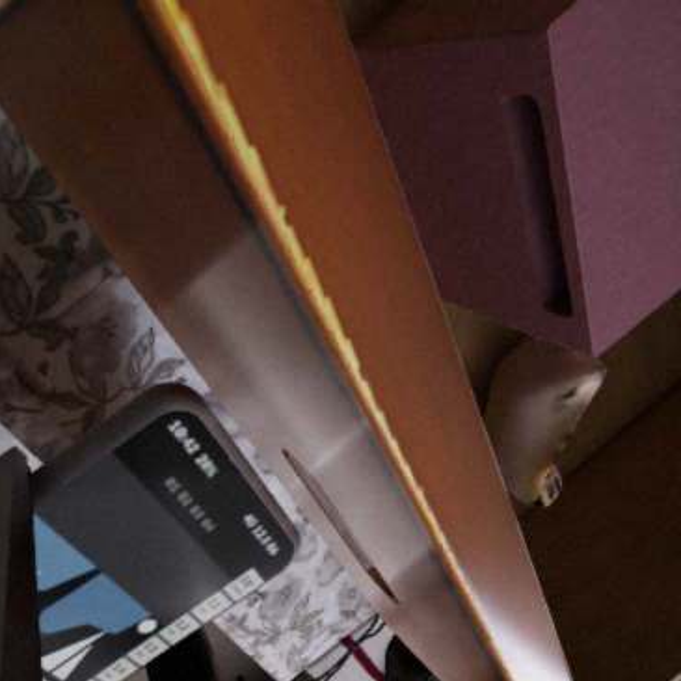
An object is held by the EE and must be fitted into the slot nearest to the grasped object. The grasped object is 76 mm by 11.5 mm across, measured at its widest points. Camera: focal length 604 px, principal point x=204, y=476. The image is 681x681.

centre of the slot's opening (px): x=540, y=219
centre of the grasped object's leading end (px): x=253, y=469
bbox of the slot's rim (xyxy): [498, 94, 574, 320]
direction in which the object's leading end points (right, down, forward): [0.81, -0.58, -0.08]
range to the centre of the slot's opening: 22.8 cm
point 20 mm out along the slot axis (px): x=490, y=260
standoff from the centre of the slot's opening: 118.4 mm
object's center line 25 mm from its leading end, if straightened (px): x=184, y=526
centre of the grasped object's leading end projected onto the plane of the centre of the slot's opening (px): x=586, y=194
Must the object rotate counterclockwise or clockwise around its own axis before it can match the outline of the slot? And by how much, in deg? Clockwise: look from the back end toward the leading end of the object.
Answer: 1° clockwise
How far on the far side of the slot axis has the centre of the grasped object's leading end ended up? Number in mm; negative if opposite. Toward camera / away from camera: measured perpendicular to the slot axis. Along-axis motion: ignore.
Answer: -20.5
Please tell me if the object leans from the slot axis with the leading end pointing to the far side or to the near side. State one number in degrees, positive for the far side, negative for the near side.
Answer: -4
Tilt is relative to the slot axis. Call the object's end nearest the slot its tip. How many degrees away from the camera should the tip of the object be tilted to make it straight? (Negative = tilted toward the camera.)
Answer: 4°
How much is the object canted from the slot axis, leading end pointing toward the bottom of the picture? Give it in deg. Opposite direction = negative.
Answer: 4
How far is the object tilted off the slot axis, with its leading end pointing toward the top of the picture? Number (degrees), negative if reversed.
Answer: -4
